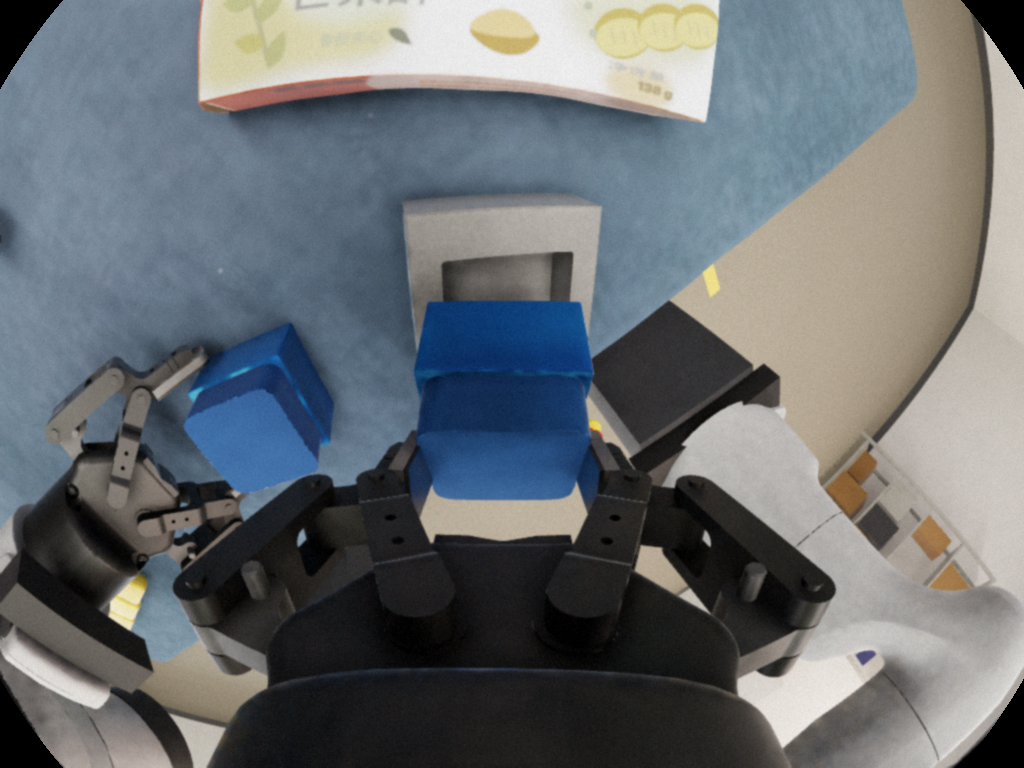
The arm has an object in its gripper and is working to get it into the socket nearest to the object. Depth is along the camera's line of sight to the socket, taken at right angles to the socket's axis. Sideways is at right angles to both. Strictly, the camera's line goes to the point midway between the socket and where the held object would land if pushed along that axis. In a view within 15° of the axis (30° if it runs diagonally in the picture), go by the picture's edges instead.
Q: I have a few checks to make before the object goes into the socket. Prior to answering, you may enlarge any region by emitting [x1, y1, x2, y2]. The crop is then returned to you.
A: [330, 190, 670, 530]
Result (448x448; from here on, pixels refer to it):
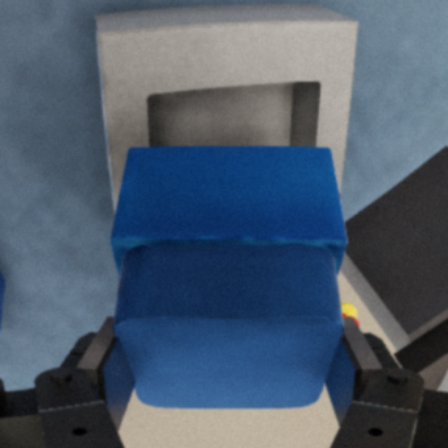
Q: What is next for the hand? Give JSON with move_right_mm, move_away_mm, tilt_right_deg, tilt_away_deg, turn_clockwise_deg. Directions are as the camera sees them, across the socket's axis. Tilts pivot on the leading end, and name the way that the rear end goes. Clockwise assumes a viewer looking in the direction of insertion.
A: {"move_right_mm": 11.2, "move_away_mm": -3.2, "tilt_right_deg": 21, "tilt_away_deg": -9, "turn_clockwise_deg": 2}
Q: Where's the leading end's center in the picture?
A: (229, 215)
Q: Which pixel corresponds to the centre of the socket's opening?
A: (236, 167)
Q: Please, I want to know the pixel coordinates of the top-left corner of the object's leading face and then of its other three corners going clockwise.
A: (126, 146), (332, 147), (308, 270), (149, 269)
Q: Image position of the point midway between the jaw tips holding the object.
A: (230, 351)
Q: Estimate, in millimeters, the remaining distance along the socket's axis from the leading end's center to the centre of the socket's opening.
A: 20.8 mm
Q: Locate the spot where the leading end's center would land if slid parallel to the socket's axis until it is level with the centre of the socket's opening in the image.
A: (214, 188)
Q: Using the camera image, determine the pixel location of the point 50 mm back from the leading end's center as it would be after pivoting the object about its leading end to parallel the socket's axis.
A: (277, 305)
